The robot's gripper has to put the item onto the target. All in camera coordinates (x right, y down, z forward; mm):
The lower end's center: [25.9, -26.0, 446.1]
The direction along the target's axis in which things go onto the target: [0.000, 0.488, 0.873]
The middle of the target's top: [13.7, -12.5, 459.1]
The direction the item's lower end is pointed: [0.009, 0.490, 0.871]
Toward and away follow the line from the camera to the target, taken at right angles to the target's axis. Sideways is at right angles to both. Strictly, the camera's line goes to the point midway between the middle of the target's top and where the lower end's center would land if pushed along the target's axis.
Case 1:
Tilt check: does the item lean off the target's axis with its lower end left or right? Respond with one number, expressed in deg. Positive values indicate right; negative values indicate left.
1

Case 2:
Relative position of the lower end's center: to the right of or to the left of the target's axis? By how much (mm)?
11.7 mm right

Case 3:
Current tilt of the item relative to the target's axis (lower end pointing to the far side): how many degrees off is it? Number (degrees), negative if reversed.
0

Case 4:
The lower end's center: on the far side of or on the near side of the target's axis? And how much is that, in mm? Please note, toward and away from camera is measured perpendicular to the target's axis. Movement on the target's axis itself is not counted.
6.5 mm to the far side
